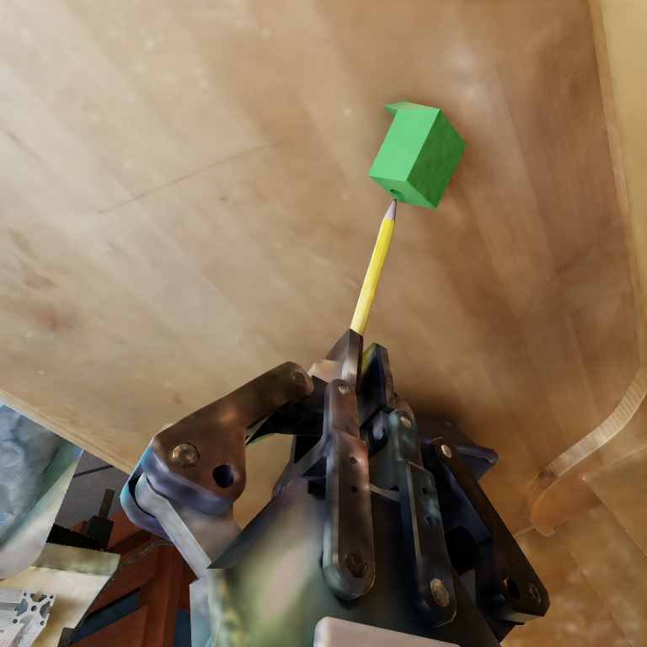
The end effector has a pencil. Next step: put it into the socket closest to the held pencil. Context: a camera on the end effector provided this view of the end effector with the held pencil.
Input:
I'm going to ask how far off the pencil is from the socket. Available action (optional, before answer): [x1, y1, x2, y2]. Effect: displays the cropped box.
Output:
[320, 160, 420, 260]
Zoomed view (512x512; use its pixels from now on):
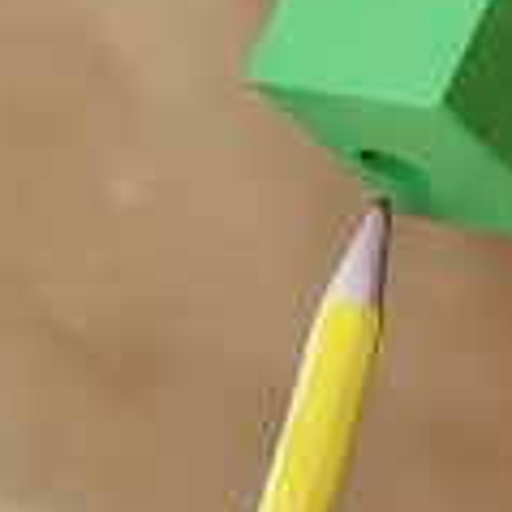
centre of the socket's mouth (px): [394, 168]
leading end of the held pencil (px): [383, 201]
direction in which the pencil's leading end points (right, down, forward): [0.30, -0.89, 0.33]
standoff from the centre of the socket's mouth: 2 mm
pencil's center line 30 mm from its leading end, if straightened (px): [264, 454]
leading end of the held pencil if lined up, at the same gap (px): [385, 188]
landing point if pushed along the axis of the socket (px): [392, 182]
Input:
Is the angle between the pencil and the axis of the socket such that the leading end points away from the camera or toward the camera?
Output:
away
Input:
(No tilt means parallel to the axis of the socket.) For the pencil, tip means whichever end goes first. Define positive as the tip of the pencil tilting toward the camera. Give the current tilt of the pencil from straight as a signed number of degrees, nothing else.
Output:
-25
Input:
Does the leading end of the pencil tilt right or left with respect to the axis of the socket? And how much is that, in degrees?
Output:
left, 7°
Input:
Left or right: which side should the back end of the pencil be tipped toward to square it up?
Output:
Left
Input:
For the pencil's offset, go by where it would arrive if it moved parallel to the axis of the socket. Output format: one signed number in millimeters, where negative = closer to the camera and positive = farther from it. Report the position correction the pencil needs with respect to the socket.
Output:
-5
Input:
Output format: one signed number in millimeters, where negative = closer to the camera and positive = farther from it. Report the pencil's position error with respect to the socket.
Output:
5
